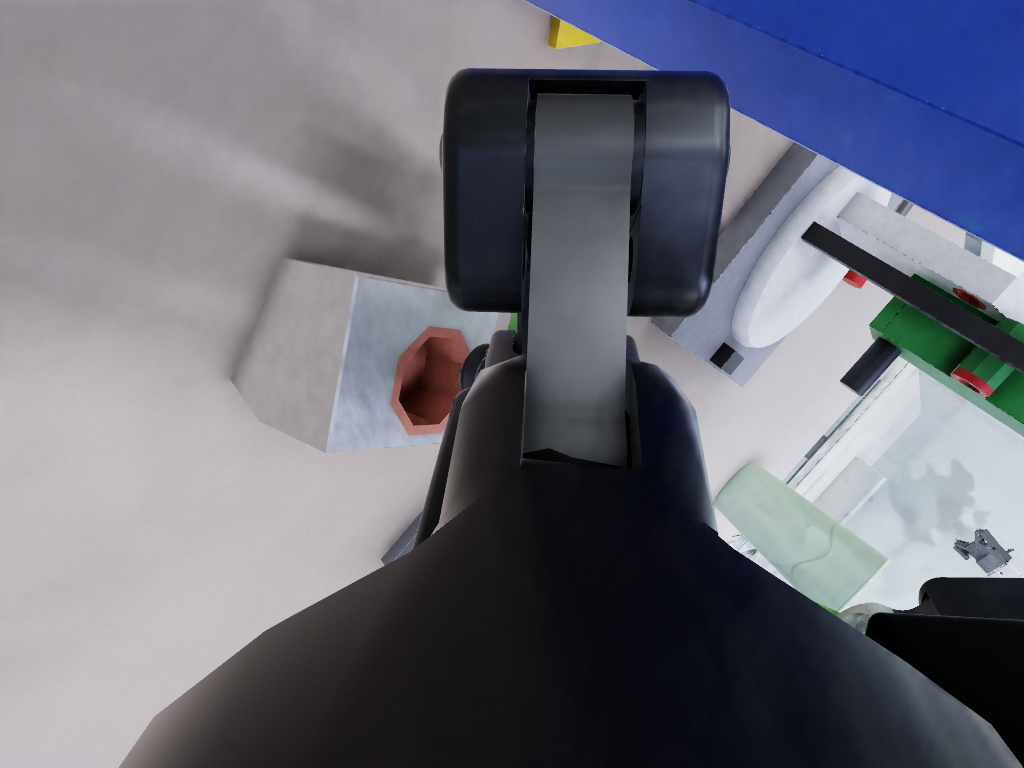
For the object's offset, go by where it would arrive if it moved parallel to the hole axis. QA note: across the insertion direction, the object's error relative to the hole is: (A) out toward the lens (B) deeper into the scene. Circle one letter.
B

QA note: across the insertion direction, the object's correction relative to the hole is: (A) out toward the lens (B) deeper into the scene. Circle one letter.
A

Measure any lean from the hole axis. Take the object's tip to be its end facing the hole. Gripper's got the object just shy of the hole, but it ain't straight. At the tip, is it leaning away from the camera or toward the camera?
Away

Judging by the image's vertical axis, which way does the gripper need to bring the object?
Down
